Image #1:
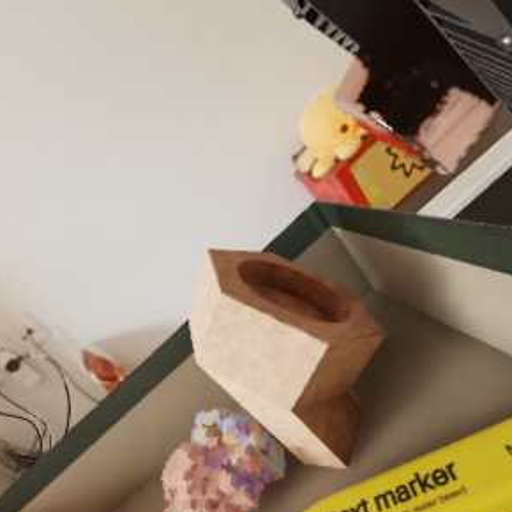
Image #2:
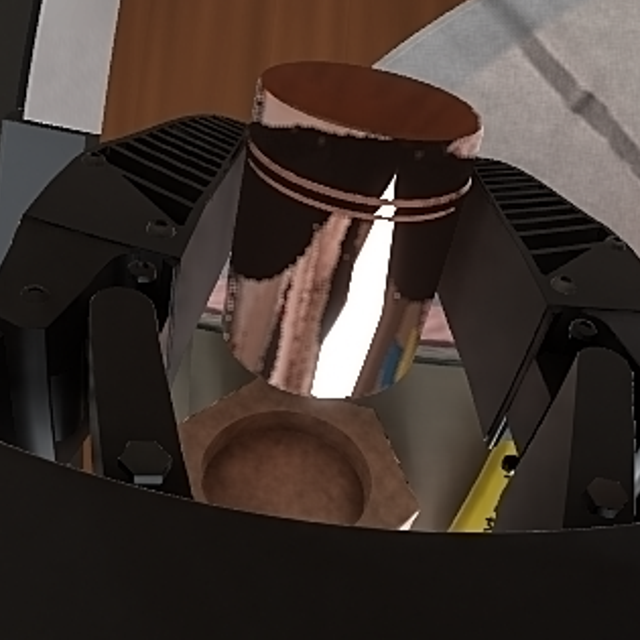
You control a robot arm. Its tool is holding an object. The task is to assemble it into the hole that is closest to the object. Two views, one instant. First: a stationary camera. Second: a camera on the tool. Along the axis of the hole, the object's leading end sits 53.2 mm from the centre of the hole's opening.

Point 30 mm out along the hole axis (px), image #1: (332, 208)
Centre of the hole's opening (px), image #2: (286, 475)
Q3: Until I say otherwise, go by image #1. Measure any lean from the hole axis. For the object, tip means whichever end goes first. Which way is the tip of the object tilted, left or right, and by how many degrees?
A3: Left, 8.0 degrees
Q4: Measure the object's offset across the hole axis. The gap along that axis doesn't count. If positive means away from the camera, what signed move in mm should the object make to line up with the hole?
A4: -3.3 mm
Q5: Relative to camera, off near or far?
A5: Far
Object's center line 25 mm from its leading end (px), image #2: (340, 241)
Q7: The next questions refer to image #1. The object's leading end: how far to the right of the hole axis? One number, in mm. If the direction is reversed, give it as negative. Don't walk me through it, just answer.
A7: 6.3
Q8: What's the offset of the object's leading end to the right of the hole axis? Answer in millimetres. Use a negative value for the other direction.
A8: 6.3
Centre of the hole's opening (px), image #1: (294, 289)
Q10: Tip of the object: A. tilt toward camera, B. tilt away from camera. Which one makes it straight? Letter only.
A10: B
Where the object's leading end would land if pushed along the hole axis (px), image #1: (311, 293)
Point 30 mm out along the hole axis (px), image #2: (298, 417)
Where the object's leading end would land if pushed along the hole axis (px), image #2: (293, 455)
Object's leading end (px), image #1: (388, 139)
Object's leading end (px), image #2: (318, 334)
